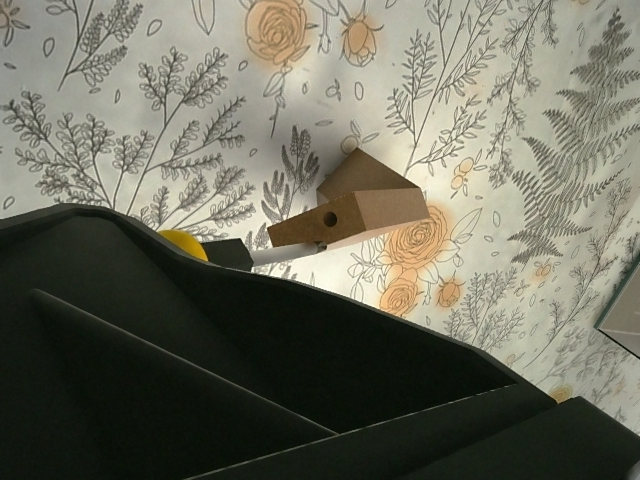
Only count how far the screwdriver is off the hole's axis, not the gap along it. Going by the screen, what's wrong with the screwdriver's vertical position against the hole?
It's low

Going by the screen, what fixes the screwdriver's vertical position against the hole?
Bring it higher

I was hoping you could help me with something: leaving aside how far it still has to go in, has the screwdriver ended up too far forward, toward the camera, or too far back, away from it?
back

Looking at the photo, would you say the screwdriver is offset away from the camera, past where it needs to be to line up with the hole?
Yes

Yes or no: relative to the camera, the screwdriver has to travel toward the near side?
Yes
